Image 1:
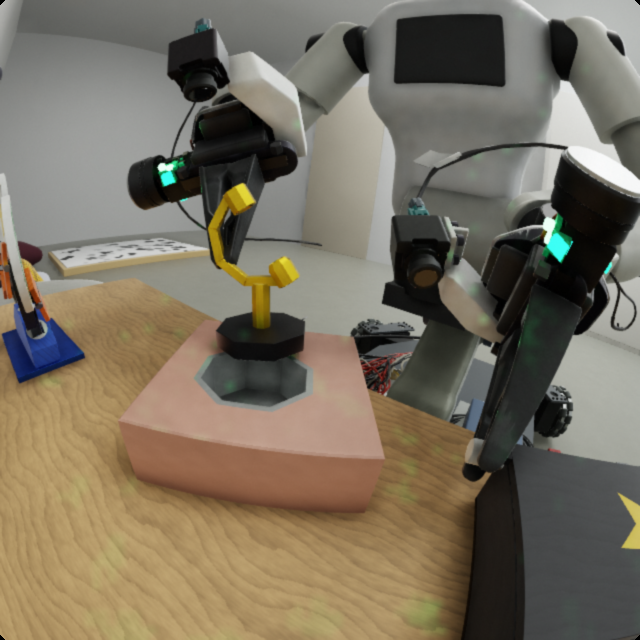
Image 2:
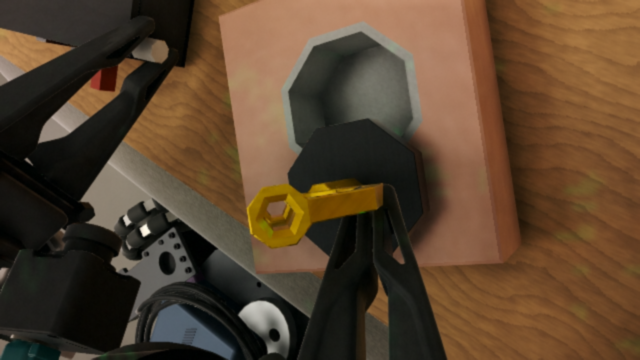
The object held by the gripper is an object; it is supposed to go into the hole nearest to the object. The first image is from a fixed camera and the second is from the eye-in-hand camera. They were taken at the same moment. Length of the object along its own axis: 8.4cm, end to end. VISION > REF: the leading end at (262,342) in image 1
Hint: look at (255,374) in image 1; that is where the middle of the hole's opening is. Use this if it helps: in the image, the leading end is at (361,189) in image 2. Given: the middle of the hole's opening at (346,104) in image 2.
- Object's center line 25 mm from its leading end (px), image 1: (261,298)
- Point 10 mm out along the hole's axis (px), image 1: (256,354)
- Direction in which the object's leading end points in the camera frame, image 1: [-0.04, 0.94, 0.34]
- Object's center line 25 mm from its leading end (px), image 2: (332,196)
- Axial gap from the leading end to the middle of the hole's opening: 1.8 mm
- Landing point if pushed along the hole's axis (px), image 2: (364,189)
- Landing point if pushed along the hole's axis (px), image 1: (262,345)
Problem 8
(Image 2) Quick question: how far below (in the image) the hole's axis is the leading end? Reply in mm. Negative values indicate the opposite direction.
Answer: 30.0
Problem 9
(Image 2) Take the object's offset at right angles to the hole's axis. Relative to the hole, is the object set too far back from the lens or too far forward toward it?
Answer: Too far forward toward the lens, 6.3 mm.
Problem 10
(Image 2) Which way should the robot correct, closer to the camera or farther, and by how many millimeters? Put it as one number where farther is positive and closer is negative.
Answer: +6.3 mm
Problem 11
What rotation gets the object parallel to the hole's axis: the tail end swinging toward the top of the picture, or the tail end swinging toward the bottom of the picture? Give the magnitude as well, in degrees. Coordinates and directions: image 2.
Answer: 0°
